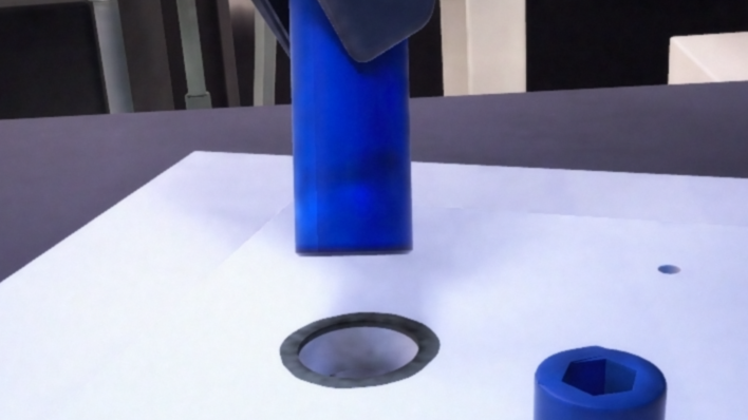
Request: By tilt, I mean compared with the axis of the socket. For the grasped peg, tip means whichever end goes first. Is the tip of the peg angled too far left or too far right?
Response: Too far left

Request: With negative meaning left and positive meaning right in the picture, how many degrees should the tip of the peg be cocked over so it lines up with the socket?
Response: 3°

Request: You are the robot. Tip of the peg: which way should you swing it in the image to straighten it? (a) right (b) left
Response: a

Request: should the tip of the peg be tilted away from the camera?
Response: yes

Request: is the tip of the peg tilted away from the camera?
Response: no
